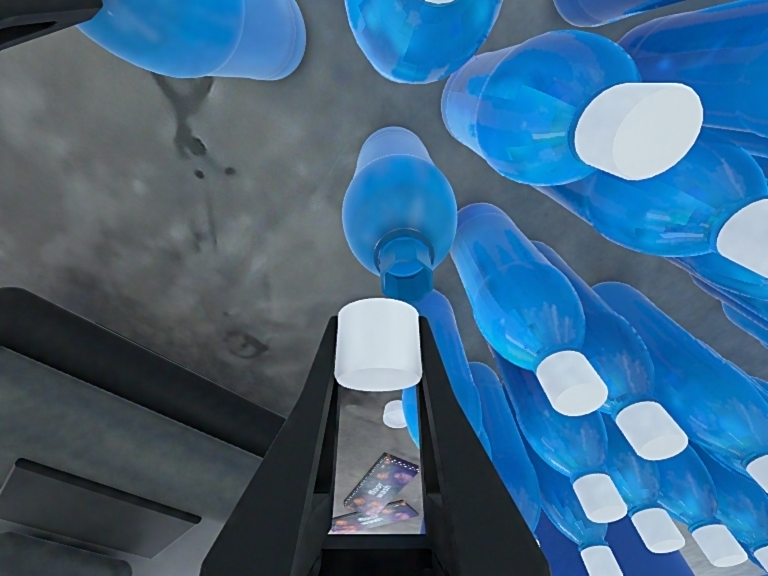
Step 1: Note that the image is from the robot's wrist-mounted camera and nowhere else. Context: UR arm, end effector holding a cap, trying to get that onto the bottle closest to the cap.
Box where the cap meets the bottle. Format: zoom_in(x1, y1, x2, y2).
zoom_in(310, 200, 540, 430)
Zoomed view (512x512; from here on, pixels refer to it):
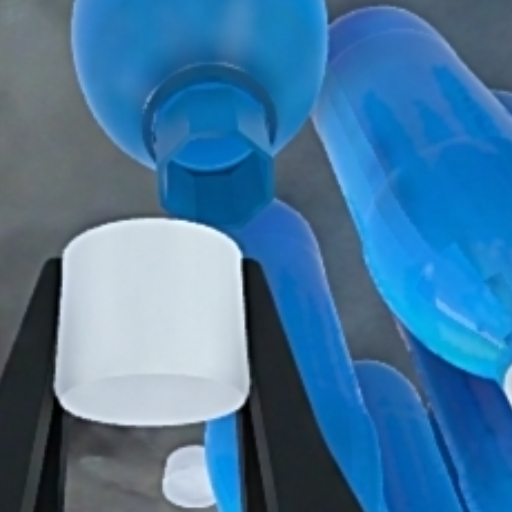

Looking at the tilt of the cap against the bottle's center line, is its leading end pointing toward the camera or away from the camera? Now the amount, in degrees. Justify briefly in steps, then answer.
If it were straight, the cap would be seen about 37° from end-on
It's seen about 64° from end-on
Its back end leans 64 - 37 = 27° away from the camera, so its leading end points toward the camera
Final answer: Toward, 27°

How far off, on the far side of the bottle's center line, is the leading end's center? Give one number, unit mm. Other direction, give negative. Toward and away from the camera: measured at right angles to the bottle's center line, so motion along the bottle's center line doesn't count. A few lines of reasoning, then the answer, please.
Leading end at (152, 262), bottle at (215, 183)
Gap along the axis ≈ 27.3 mm
Pushed straight on, it lands at (154, 181)
Its miss has a component of 4.7 px toward the camera
Scale that way ≈ 4.2 px/mm
Offset = 4.7 / 4.2 = 1.1 mm
Final answer: -1.1
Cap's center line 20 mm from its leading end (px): (152, 377)
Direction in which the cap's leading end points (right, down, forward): [-0.01, -0.85, 0.52]
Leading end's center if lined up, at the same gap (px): (225, 264)
